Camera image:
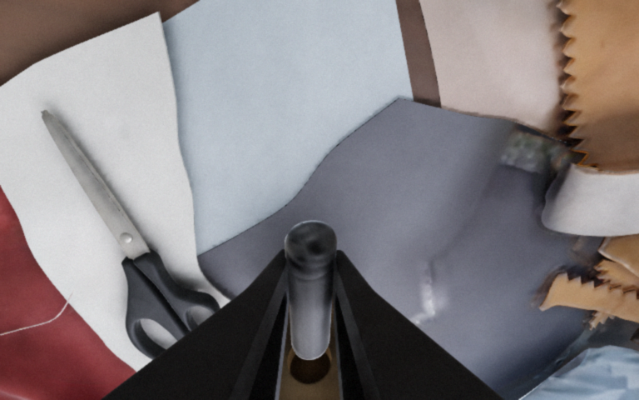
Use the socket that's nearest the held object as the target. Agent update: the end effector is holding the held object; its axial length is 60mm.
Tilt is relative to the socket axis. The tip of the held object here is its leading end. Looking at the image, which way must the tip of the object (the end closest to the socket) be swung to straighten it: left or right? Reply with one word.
right

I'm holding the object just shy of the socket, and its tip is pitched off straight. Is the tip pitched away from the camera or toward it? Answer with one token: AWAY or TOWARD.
TOWARD

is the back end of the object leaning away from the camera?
yes

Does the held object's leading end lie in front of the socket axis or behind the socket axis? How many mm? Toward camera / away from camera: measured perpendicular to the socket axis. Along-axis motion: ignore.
Behind, 3.7 mm

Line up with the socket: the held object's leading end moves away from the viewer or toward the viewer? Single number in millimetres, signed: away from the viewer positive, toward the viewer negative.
-3.7
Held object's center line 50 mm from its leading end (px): (309, 255)
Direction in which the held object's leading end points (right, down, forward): [-0.01, 0.86, 0.51]
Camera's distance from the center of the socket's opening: 14.8 cm
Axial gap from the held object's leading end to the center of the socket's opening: 5.3 mm
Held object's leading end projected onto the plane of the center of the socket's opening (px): (310, 349)
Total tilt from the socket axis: 16.4 degrees
